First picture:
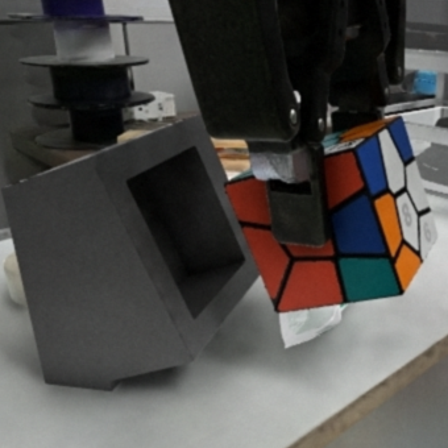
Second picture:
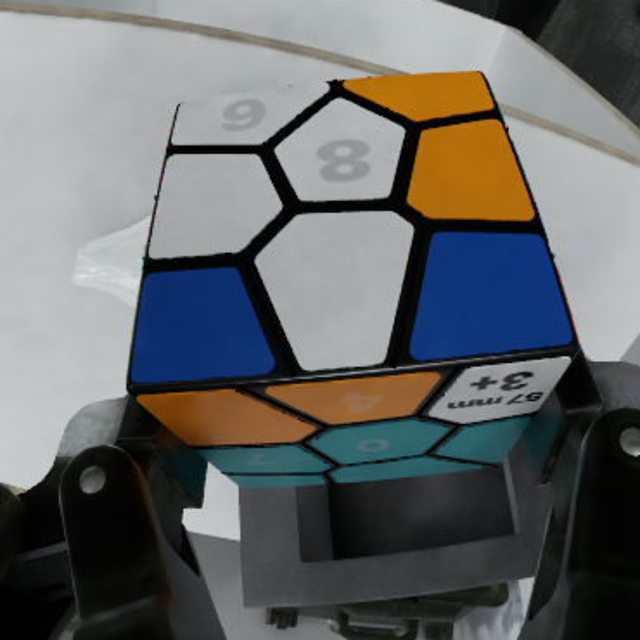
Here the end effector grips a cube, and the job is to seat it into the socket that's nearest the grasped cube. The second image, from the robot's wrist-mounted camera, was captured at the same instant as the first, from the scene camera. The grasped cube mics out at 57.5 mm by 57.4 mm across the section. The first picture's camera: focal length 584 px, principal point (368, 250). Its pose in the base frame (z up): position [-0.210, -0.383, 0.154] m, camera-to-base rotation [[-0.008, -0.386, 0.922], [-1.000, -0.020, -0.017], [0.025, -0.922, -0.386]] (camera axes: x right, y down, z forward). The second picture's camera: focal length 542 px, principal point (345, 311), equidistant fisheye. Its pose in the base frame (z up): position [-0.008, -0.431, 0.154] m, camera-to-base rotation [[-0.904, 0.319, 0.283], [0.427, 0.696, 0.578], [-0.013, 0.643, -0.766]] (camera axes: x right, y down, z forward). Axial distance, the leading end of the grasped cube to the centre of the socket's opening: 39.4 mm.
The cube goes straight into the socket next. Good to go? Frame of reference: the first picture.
No. Tilt the cube's back end 2.7° toward the top of the picture and 10.2° further from the camera, pivoting on its leading end. Shift the cube 10.3 mm toward the top of the picture and 2.5 mm nearer to the camera. Then slide it straight in.
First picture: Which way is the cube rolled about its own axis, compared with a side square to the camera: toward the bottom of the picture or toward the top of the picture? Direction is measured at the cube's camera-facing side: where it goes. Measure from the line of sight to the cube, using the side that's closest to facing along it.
Down
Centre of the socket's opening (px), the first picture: (194, 226)
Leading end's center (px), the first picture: (282, 225)
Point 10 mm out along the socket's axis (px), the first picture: (213, 220)
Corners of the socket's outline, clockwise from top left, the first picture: (125, 180), (195, 145), (246, 260), (193, 320)
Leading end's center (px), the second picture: (359, 361)
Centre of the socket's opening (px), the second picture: (395, 445)
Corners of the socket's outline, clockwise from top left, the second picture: (289, 368), (481, 330), (521, 532), (300, 563)
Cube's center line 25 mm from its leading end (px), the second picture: (352, 306)
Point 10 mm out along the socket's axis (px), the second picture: (388, 437)
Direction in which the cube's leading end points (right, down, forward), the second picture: [0.08, 0.50, 0.86]
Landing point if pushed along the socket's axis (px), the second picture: (390, 412)
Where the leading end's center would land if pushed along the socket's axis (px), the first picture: (204, 247)
